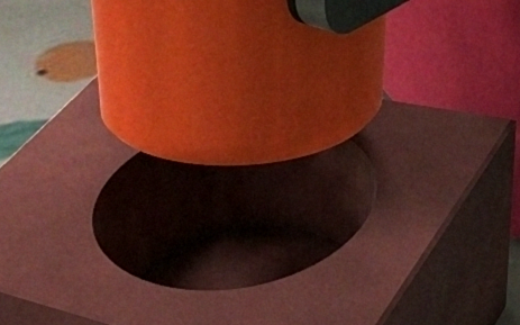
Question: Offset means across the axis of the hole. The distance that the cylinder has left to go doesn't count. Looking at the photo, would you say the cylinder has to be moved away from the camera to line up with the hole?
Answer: No
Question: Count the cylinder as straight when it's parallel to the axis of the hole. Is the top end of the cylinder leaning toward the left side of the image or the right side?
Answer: Right side
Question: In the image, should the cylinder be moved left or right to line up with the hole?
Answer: Left
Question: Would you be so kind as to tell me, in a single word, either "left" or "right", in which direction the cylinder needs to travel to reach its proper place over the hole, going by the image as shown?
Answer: left
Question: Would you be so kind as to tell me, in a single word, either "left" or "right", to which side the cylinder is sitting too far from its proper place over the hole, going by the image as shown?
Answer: right
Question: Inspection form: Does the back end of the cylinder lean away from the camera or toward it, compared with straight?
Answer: The back end leans 8° away from the camera.
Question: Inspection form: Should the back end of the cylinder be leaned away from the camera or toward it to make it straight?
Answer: The back end should be leaned 8° toward the camera.
